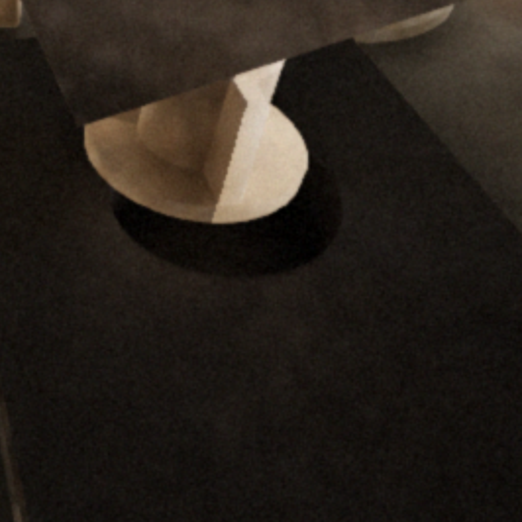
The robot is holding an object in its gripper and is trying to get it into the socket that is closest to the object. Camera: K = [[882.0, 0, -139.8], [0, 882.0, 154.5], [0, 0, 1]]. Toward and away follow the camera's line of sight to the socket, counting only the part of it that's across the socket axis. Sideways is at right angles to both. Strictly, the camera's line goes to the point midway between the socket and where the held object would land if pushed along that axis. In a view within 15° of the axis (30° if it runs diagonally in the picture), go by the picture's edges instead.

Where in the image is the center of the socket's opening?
[221, 194]
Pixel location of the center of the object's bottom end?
[189, 150]
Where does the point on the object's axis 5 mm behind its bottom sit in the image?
[199, 116]
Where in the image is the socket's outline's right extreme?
[343, 209]
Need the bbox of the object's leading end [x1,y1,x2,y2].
[83, 88, 301, 225]
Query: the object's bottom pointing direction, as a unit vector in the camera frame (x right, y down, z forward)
[0.02, 0.75, 0.66]
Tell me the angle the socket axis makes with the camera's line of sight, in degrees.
46
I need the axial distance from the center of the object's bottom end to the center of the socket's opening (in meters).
0.004
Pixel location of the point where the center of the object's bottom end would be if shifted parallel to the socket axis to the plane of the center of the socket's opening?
[187, 177]
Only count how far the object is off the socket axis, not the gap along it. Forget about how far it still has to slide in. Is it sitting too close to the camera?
No
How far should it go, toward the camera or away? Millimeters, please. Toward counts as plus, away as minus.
+2 mm
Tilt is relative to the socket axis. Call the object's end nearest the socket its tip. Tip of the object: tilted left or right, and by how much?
Left by 8°
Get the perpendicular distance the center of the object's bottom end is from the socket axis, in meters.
0.005
